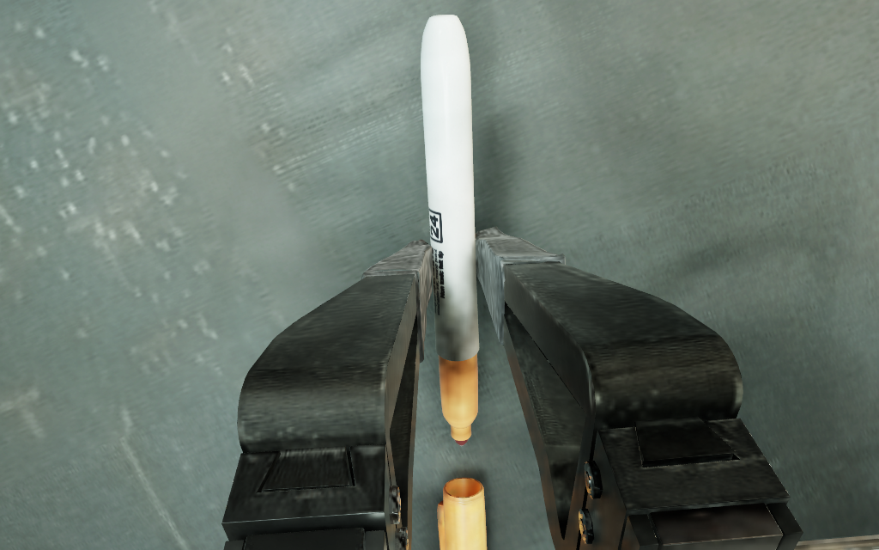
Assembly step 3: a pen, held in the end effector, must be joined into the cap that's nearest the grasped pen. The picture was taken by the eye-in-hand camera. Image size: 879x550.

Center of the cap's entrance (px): [463, 487]
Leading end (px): [461, 445]
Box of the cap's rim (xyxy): [445, 478, 480, 496]
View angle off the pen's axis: 46°
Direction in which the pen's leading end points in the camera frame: [0.05, 0.89, 0.46]
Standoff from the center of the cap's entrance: 1.45 cm
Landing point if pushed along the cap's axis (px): [463, 487]
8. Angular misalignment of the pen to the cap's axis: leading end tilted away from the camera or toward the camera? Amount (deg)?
Away, 18°
